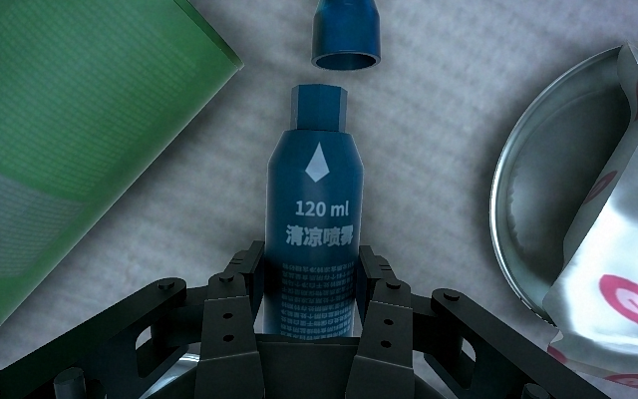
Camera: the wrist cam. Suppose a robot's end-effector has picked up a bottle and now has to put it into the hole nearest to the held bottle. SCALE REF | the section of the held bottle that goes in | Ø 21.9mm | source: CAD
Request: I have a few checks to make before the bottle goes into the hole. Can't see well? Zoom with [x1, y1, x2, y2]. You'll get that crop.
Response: [200, 0, 520, 320]
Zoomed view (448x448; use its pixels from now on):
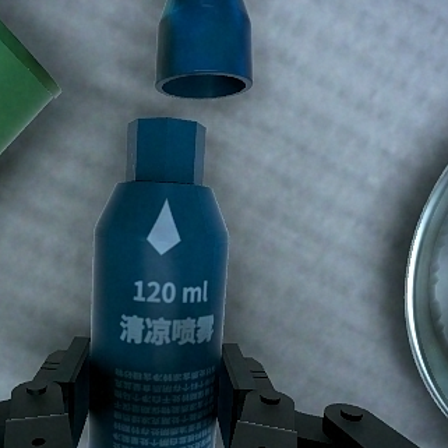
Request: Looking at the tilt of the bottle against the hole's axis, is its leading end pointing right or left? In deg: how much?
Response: right, 3°
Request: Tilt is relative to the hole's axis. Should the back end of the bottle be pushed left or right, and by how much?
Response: Right, 3°
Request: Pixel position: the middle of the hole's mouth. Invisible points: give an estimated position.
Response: x=203, y=87
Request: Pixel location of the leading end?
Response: x=167, y=125
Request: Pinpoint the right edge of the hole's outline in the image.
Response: x=245, y=86
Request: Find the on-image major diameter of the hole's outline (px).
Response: 83 px
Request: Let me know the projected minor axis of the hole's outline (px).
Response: 24 px
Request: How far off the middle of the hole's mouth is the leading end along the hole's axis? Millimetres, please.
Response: 11.0 mm
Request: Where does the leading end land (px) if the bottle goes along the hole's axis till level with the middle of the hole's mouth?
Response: x=166, y=87
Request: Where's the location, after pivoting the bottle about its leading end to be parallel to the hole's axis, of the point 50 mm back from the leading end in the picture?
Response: x=167, y=289
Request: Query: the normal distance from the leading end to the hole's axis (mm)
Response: 10.9 mm
